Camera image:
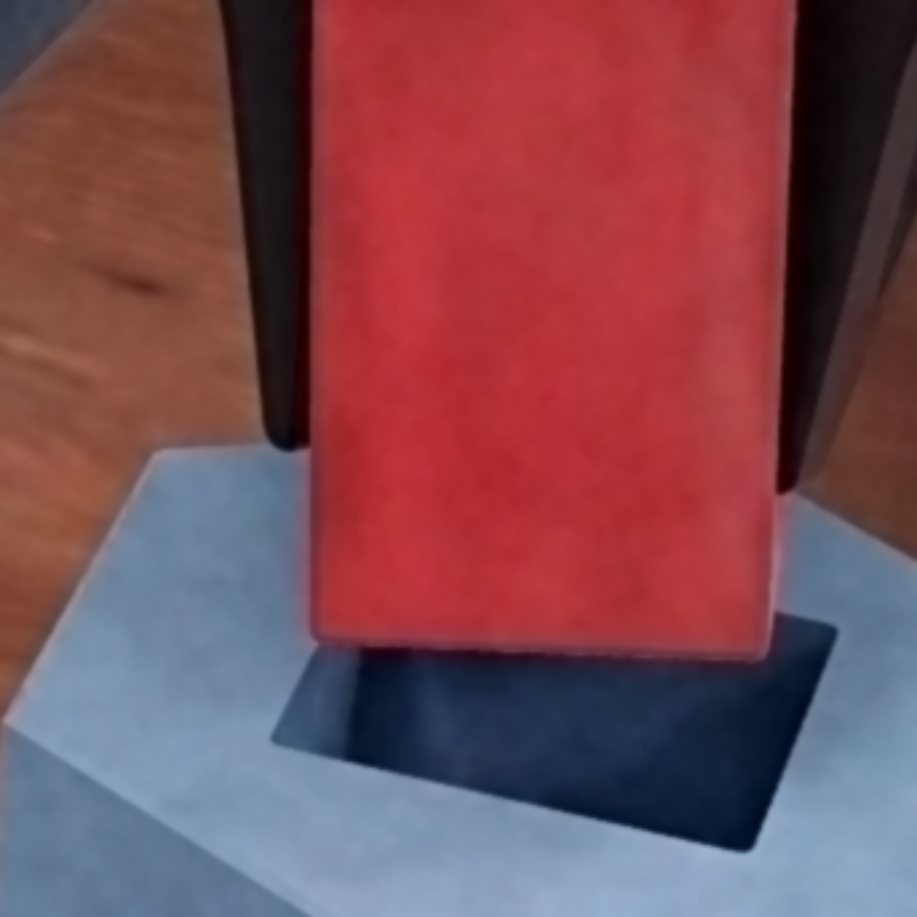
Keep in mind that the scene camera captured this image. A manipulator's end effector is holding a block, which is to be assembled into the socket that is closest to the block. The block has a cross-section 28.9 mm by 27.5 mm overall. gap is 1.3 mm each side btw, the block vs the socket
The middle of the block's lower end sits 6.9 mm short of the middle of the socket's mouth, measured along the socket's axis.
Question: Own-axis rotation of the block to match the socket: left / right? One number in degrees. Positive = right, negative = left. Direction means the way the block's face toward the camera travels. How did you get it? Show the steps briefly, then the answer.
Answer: Across its bottom, its midline runs from (329, 568) to (778, 585)
Matched to the socket, that would run from (334, 557) to (774, 597)
So it's rolled about 8° right
=> -8
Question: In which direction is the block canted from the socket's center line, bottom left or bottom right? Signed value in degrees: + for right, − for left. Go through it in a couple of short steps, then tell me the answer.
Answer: Bottom at (552, 577)
30 mm back along its center line: (561, 131)
If it were straight, that would be at (616, 164)
The difference has a component of 60.1 px left
At about 16.03 px/mm, that's 60.1 / 16.03 = 3.7 mm
Its upper end leans asin(3.7 / 30) = 7° that way, so its bottom points right
=> +7
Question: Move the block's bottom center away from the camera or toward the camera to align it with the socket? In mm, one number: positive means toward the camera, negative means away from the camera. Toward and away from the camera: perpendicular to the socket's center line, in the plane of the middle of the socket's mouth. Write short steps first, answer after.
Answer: Bottom at (552, 577), socket at (559, 683)
Gap along the axis ≈ 6.9 mm
Pushed straight in, it lands at (538, 668)
Its miss has a component of 12.0 px away from the camera
Scale that way ≈ 7.94 px/mm
Offset = 12.0 / 7.94 = 1.5 mm
=> +1.5
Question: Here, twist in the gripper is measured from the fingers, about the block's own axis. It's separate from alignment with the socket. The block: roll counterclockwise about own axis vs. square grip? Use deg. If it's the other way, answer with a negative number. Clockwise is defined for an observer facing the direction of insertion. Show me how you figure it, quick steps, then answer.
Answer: Across its bottom, its midline runs from (329, 568) to (778, 585)
Square in the fingers, that would run from (333, 558) to (774, 596)
So it's rolled about 8° counterclockwise
=> +8
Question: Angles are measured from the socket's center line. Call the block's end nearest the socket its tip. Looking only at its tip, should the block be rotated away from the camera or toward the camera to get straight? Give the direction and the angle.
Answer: Away from the camera, 9°
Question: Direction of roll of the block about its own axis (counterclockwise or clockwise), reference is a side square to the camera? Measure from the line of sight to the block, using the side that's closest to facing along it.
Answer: Clockwise
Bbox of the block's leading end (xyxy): [307, 493, 787, 666]
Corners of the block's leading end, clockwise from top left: (349, 493), (787, 509), (768, 666), (307, 647)
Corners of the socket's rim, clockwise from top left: (379, 522), (841, 626), (751, 855), (267, 743)
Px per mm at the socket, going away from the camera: 8.0
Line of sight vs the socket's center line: 59°
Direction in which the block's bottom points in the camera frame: [0.02, 0.91, 0.42]
